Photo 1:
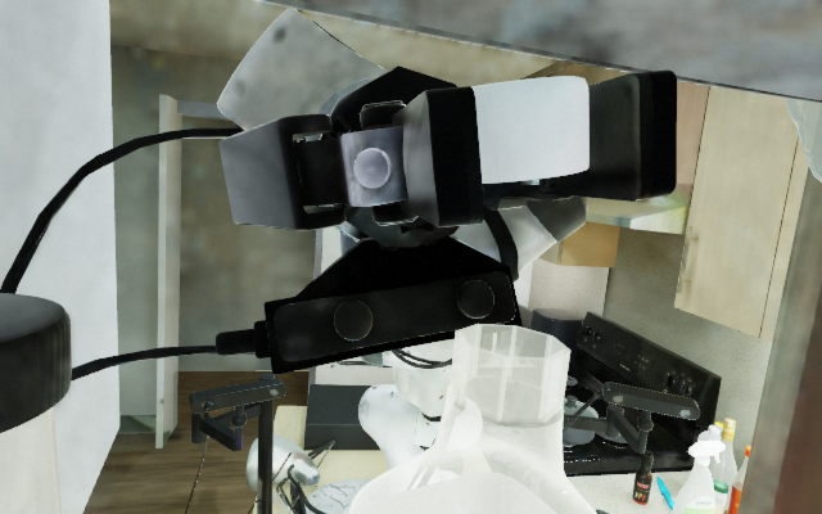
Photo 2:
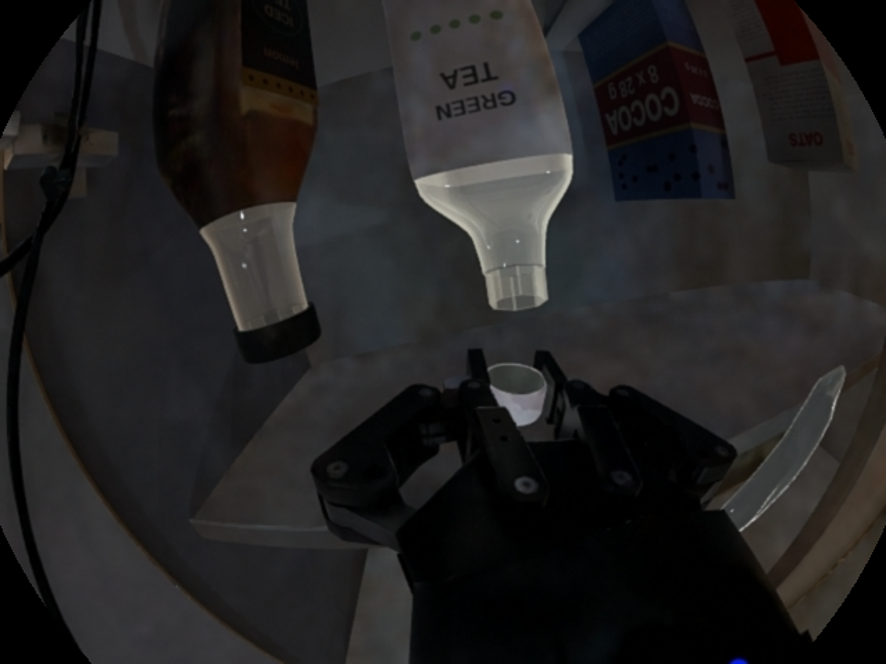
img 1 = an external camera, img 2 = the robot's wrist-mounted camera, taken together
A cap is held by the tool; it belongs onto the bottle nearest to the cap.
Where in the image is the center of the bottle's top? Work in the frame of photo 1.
(511, 340)
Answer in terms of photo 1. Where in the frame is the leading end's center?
(511, 173)
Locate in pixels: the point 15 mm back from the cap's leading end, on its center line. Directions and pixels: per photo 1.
(506, 97)
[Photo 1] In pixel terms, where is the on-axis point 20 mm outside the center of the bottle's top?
(521, 250)
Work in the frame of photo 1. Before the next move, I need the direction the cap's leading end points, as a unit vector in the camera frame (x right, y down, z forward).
[0.11, 0.96, 0.24]
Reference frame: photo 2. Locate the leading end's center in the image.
(515, 378)
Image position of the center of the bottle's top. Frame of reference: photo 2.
(518, 301)
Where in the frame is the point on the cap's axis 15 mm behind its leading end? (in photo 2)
(511, 405)
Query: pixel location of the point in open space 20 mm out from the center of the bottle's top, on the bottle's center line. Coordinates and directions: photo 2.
(522, 345)
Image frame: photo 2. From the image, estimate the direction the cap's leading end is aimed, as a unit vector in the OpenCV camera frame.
[0.03, -0.93, -0.38]
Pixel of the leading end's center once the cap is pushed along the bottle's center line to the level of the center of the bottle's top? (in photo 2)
(507, 303)
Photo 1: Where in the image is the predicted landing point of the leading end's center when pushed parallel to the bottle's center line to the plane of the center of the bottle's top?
(492, 340)
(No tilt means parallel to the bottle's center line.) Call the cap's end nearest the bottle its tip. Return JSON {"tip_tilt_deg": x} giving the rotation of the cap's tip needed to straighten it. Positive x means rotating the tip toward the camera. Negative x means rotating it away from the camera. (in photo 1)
{"tip_tilt_deg": 8}
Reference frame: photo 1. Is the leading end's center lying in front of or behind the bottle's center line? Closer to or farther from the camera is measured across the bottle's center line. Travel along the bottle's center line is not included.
In front
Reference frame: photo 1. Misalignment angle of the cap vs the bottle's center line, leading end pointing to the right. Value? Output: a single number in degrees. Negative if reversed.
+9
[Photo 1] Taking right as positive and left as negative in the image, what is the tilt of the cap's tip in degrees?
9°
